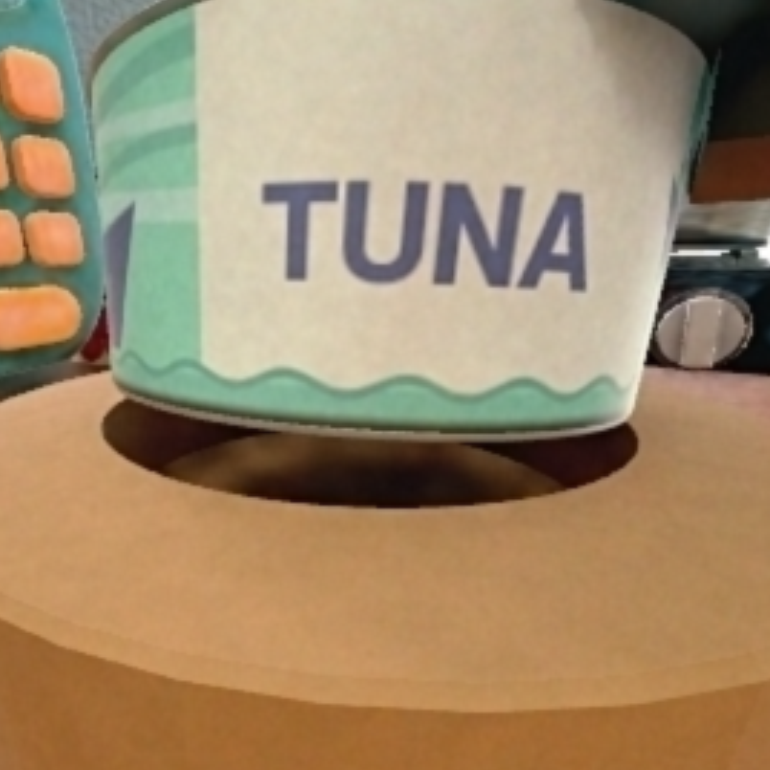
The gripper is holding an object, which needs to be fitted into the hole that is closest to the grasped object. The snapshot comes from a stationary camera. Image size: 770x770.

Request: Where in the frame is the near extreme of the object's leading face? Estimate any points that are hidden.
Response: (357, 449)

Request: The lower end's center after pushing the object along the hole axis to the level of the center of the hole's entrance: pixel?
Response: (357, 403)

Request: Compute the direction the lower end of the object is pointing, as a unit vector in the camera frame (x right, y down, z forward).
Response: [-0.02, 0.96, 0.29]

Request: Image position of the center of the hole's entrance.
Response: (354, 402)

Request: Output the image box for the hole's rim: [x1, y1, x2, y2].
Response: [100, 363, 636, 507]

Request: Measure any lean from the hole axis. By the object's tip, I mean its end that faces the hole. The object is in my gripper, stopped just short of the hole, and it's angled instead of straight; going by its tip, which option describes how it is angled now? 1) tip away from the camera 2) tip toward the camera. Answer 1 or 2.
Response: 2

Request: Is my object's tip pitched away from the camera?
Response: No.

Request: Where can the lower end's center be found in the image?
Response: (358, 386)

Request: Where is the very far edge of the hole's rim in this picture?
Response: (356, 363)

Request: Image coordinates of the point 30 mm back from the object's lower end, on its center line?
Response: (372, 146)
